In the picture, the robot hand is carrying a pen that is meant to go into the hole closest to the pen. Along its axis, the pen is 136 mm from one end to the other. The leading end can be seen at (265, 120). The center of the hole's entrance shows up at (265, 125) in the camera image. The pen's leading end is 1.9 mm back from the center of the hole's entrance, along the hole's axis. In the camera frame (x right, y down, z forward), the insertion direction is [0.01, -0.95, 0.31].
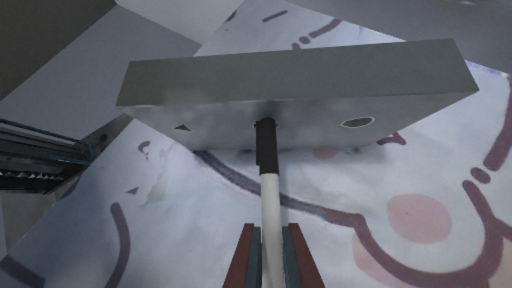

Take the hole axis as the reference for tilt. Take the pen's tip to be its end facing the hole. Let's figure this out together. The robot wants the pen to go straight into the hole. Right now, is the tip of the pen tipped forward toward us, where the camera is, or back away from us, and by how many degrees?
Back away from us, 5 degrees.
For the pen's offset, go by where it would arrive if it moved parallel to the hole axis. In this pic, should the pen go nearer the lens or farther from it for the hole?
Farther
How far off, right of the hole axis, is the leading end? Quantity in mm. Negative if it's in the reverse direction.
-0.1
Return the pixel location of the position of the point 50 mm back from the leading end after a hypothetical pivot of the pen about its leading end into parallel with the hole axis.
(266, 207)
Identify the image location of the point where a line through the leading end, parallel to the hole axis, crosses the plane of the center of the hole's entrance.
(265, 118)
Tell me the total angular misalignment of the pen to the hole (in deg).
5°
